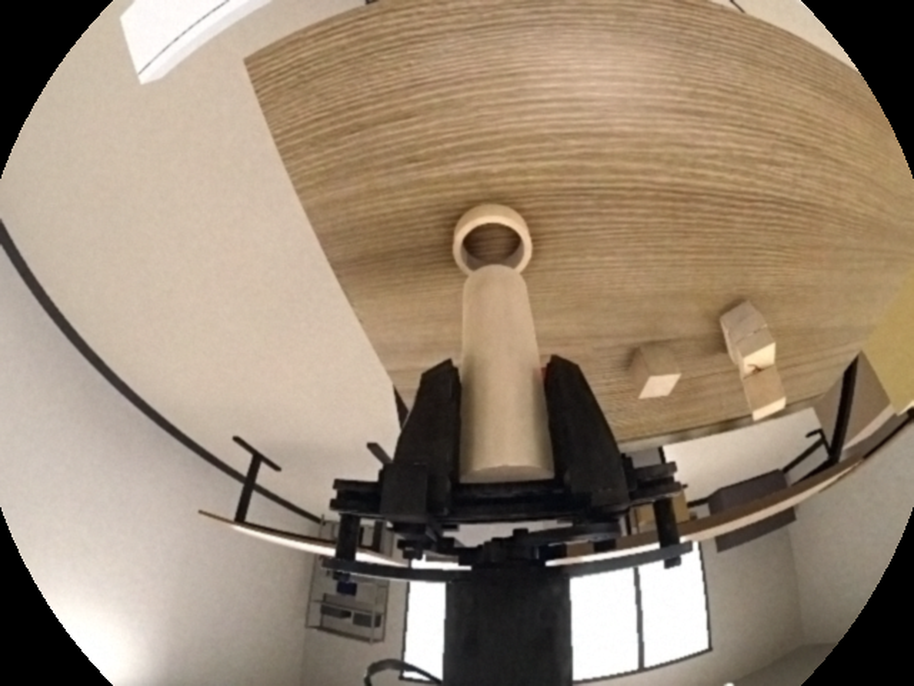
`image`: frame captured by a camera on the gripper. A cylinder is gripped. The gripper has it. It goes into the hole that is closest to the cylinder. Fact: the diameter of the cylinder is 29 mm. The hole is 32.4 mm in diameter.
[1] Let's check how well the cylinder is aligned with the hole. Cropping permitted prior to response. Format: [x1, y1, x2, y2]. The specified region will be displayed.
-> [340, 210, 680, 550]
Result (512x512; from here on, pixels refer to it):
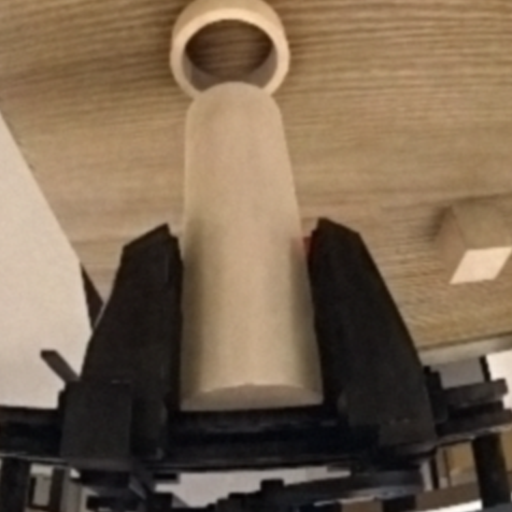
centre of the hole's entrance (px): (230, 61)
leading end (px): (233, 120)
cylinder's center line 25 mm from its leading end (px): (238, 177)
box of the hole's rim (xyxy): [182, 19, 277, 99]
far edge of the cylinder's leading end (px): (235, 155)
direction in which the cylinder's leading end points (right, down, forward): [0.03, -0.73, 0.68]
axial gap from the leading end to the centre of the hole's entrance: 25.5 mm
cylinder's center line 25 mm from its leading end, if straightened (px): (237, 178)
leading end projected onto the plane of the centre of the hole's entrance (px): (230, 74)
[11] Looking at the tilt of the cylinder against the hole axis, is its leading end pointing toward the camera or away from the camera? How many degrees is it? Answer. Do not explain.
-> 0.9° away
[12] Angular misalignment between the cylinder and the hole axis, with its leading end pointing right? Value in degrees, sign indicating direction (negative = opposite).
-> -0.6
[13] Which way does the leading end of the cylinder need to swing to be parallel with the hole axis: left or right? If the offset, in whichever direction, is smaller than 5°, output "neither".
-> neither
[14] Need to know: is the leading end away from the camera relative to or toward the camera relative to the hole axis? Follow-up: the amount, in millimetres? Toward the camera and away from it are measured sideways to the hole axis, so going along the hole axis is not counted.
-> 5.4 mm away
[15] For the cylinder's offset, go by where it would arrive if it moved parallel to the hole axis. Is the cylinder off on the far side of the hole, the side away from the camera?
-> Yes
